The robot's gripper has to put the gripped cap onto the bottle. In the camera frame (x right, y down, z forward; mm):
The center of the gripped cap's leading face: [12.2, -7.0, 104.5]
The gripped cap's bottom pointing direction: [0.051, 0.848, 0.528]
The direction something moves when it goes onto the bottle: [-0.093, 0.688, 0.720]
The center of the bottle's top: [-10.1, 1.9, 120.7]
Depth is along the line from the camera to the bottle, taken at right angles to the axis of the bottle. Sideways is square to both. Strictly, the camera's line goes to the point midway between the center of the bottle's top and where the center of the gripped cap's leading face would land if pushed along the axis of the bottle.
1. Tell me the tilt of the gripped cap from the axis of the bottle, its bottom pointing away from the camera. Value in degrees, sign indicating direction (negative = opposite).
-14

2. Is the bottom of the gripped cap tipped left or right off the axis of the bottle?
right

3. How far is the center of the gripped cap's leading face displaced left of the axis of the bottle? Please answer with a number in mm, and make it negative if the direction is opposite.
-20.9

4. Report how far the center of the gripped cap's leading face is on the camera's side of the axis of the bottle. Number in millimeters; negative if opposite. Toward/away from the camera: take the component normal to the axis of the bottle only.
2.6
